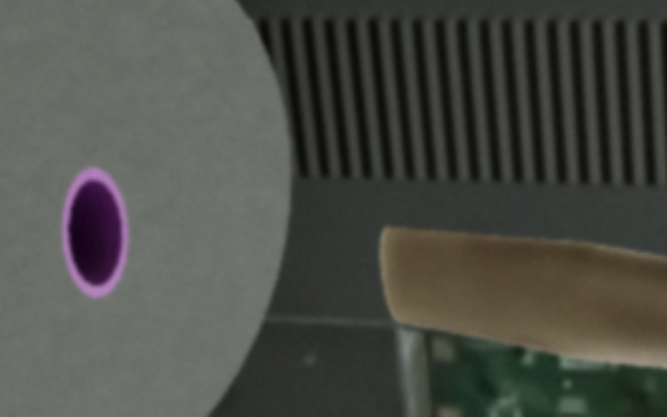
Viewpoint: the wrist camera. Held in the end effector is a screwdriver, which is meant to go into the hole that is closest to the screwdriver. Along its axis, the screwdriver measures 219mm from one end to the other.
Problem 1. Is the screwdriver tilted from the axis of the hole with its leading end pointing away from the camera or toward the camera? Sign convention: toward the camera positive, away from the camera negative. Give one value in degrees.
+4
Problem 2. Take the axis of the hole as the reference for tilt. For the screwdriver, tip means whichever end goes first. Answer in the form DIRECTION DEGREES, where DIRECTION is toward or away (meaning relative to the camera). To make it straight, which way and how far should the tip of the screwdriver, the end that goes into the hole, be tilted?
away 4
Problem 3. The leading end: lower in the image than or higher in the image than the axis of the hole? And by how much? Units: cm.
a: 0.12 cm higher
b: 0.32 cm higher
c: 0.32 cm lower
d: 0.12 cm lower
b
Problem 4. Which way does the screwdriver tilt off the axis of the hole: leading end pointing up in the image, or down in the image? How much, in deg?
down, 7 degrees
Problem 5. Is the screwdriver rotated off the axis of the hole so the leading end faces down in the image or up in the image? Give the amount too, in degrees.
down, 7 degrees
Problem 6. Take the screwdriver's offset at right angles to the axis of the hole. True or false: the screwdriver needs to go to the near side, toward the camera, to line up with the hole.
False
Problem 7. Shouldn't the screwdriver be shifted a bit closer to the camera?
No
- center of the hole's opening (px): (95, 233)
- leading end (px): (388, 274)
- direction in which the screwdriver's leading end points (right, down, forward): [-0.84, -0.11, 0.53]
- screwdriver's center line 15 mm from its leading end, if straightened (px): (549, 319)
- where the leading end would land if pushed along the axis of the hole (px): (82, 188)
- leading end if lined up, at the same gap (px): (399, 322)
